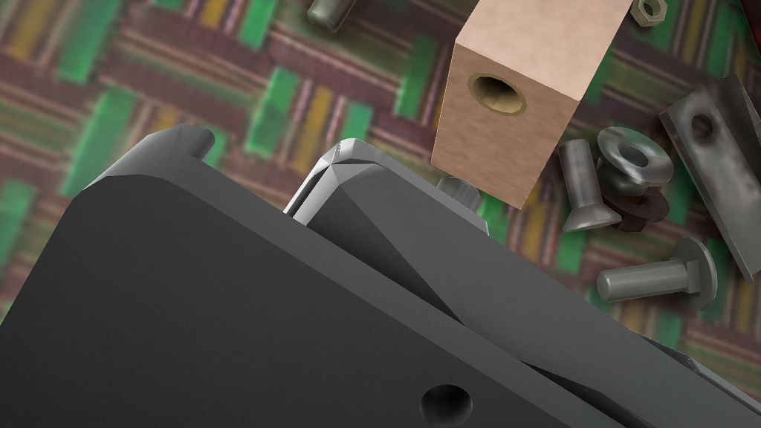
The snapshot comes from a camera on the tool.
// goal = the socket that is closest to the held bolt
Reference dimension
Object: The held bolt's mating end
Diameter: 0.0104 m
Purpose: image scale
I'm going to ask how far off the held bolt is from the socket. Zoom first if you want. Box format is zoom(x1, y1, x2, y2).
zoom(410, 0, 620, 210)
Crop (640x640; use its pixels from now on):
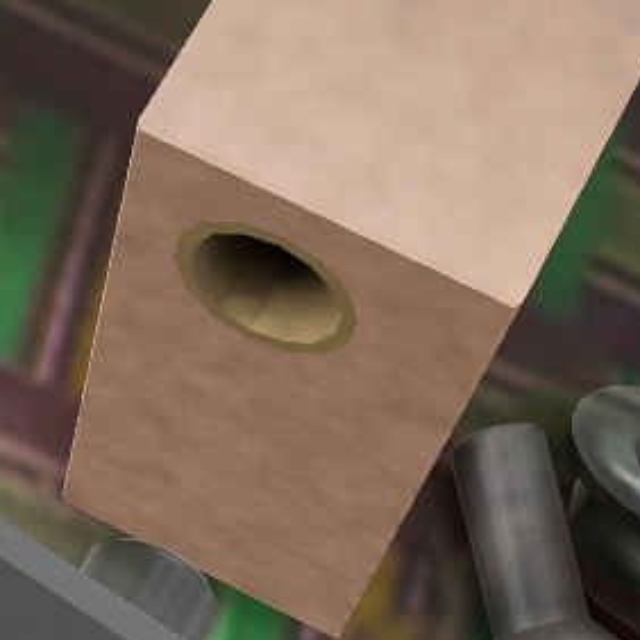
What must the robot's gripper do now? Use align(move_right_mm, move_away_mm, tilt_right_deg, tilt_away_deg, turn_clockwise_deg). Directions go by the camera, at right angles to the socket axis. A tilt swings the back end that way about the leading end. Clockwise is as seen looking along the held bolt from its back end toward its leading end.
align(-3.8, 7.4, 0, -1, 0)
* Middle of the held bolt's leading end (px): (161, 570)
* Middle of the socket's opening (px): (264, 289)
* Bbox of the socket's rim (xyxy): [190, 233, 341, 342]
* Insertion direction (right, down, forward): [0.49, -0.81, 0.32]
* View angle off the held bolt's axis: 66.6 deg
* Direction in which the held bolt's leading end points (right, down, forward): [0.49, -0.81, 0.32]
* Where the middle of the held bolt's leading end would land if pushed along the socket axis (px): (332, 268)
